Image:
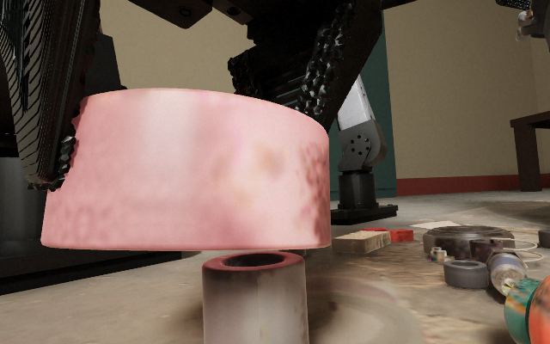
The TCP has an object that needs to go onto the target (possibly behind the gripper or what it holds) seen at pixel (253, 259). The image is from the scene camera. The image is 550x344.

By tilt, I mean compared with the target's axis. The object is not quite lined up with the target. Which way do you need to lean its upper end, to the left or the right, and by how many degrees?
To the left, 4°
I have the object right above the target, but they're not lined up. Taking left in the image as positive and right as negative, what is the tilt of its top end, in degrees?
-4°
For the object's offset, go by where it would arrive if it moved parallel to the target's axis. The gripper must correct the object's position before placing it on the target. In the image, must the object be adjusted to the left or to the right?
To the right
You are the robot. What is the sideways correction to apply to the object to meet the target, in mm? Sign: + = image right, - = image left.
+14.4 mm
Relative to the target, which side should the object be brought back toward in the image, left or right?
Right
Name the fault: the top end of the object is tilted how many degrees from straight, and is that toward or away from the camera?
6 degrees away from the camera
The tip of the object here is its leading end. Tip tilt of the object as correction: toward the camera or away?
As correction, the tip should be tilted 6° away from the camera.
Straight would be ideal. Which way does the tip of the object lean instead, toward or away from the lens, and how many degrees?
Toward the lens, 6°
